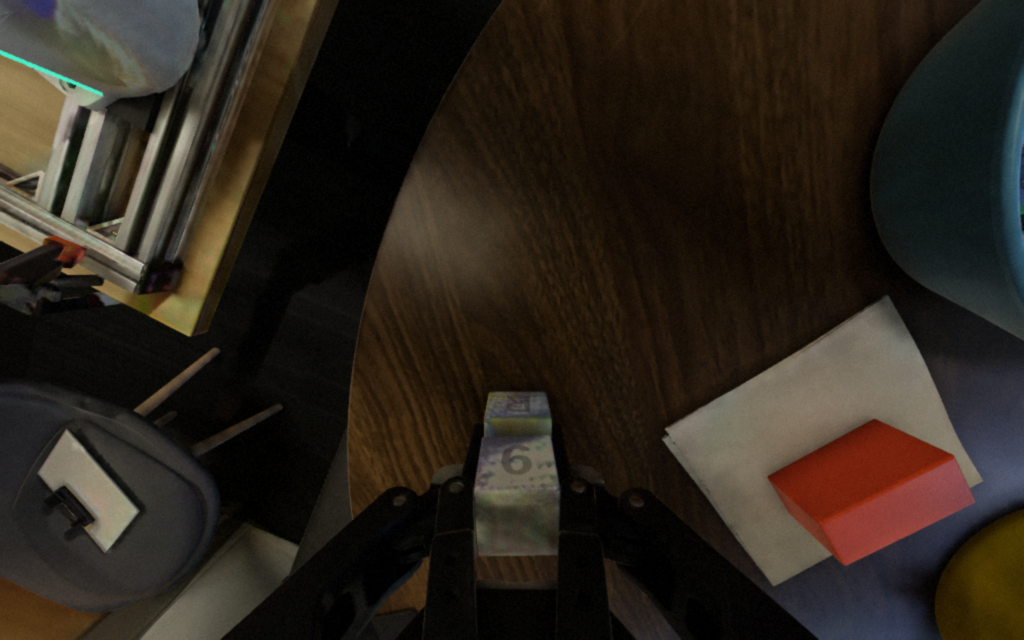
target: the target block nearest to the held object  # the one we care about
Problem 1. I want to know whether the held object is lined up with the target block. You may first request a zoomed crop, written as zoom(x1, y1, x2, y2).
zoom(450, 400, 620, 570)
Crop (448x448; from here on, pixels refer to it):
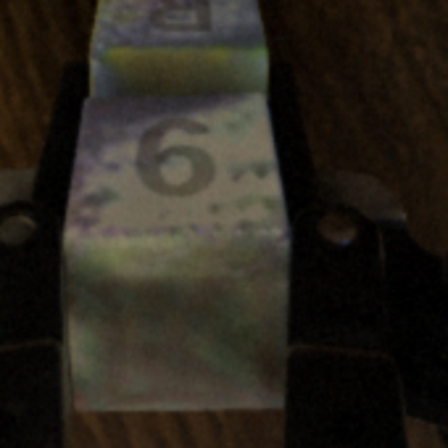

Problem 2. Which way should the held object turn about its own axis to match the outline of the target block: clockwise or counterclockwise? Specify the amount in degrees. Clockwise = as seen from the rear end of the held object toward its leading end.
Clockwise, 1°

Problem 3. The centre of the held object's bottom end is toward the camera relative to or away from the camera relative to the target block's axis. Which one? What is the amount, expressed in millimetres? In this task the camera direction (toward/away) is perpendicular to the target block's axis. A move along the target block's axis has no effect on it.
Away, 6.0 mm

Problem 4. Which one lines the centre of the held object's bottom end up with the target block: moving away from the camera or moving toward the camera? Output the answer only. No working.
Toward

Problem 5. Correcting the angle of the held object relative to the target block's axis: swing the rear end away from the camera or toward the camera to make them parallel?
Toward

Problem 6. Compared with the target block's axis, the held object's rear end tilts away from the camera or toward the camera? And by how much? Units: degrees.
Away, 4°

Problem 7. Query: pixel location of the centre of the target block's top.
[179, 131]

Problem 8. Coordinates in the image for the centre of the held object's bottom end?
[176, 169]

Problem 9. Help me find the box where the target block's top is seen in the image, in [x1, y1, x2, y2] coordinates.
[87, 49, 269, 209]

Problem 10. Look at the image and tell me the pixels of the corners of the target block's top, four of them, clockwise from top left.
[87, 50], [269, 49], [266, 208], [92, 209]

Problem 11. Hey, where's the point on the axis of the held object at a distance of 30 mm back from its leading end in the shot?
[178, 325]

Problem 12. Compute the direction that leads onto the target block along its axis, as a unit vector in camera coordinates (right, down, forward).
[0.00, -0.20, 0.98]

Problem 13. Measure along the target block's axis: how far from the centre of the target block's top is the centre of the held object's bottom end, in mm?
1.5 mm

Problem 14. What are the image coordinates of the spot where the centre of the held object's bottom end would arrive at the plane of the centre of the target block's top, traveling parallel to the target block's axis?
[176, 163]

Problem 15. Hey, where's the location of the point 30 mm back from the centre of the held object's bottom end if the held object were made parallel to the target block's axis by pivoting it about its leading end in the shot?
[178, 313]
